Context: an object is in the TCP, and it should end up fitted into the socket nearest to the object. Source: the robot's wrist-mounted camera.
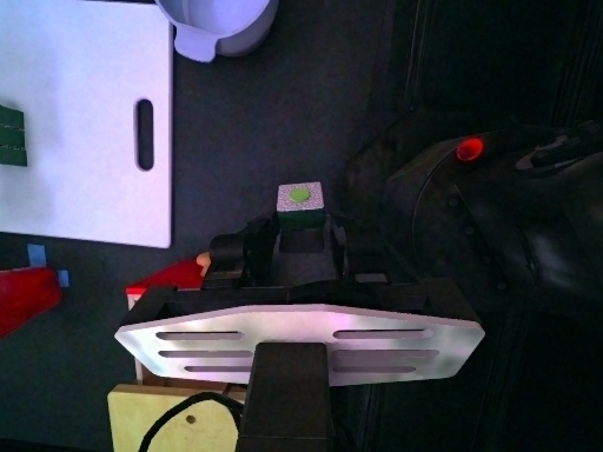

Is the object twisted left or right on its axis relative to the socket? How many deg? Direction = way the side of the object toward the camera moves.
3° right
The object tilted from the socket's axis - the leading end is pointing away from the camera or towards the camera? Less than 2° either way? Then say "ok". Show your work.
If it were straight, the object would be seen about 50° from end-on
It's seen about 50° from end-on
Its rear end leans 50 - 50 = 0°
Answer: ok
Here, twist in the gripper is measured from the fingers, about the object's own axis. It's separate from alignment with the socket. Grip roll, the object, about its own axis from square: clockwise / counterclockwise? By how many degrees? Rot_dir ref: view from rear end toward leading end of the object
2° counterclockwise
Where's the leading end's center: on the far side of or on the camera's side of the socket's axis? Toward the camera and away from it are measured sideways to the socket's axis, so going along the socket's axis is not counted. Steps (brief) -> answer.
Leading end at (302, 215), socket at (302, 236)
Gap along the axis ≈ 23.4 mm
Pushed straight in, it lands at (302, 233)
Its miss has a component of 2.5 px away from the camera
Scale that way ≈ 0.74 px/mm
Offset = 2.5 / 0.74 = 3.4 mm
Answer: Far side
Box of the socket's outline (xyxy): [278, 221, 324, 253]
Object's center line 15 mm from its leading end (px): (300, 201)
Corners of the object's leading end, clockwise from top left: (282, 203), (321, 200), (325, 228), (280, 231)
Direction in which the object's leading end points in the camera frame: [0.09, 0.73, 0.68]
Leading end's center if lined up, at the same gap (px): (301, 217)
